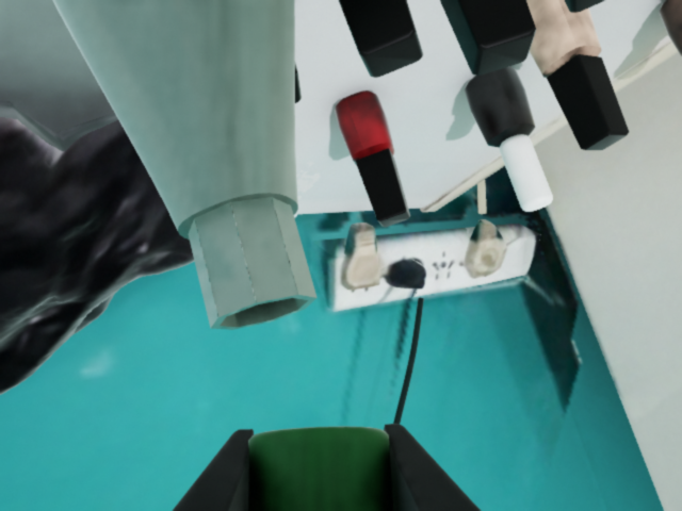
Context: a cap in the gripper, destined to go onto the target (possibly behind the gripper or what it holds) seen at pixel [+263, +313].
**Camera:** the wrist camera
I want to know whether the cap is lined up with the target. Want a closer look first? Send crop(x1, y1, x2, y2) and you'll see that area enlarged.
crop(120, 161, 470, 511)
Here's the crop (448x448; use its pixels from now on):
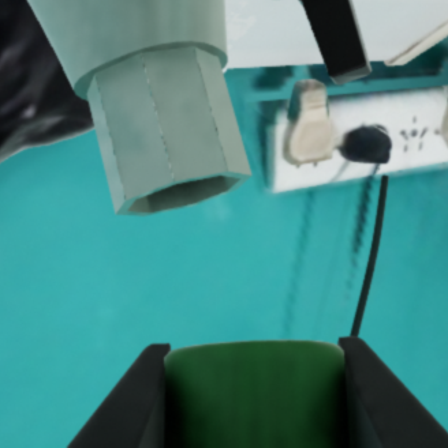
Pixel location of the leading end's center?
[253, 347]
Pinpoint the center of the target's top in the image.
[183, 195]
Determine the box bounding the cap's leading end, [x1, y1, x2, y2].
[162, 338, 343, 355]
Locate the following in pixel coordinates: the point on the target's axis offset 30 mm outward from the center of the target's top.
[245, 432]
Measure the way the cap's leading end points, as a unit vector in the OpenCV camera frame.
[-0.04, -0.94, 0.34]
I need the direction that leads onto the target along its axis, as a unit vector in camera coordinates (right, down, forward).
[-0.28, -0.93, 0.25]
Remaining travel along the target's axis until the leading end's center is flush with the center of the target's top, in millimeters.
21 mm
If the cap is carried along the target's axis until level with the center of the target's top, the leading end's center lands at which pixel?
[211, 192]
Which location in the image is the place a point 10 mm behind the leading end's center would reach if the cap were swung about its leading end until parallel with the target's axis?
[275, 428]
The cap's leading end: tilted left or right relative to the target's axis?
Right
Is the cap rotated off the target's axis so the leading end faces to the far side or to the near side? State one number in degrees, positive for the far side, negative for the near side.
+4
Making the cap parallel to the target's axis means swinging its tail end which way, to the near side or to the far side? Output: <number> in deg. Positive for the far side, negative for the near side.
+4
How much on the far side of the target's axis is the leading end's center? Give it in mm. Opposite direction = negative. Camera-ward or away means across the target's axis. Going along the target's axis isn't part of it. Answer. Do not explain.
+3
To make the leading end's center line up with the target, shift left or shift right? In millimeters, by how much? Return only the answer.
Left, 4 mm
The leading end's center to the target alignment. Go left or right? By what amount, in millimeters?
Left, 4 mm
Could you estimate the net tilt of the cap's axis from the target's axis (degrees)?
14°
